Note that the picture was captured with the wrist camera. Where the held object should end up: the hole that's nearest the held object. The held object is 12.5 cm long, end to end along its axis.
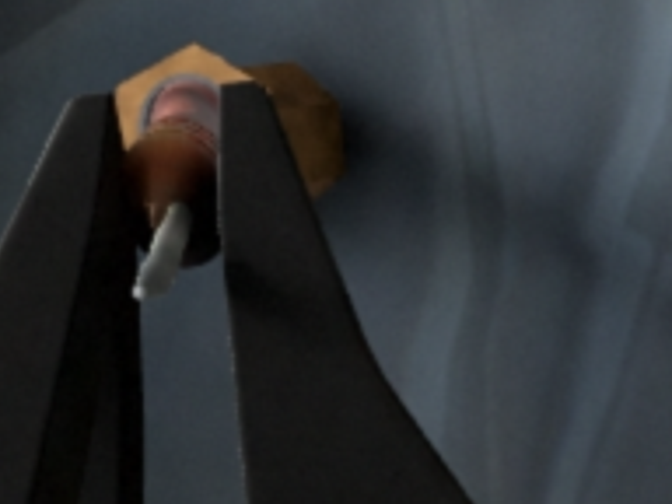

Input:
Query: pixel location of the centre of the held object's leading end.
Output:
[193, 124]
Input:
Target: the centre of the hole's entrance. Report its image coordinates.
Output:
[193, 133]
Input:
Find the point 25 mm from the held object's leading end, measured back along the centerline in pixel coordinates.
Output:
[191, 138]
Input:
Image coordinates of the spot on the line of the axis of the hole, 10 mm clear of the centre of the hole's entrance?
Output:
[193, 127]
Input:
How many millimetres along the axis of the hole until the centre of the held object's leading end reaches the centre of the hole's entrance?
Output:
Can't tell exactly when looking along the axis: probably 0 to 23 mm. A look from the side would settle it.
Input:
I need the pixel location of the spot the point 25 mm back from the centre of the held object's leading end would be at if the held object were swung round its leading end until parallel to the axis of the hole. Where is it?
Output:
[193, 107]
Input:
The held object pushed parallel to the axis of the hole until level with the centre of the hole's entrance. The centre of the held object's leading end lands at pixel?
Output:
[193, 135]
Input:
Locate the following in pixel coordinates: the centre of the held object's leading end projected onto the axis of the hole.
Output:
[193, 122]
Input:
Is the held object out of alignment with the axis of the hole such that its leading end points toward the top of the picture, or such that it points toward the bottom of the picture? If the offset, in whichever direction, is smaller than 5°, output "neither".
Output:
Up
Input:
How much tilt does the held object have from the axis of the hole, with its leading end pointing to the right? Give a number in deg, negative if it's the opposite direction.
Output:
1
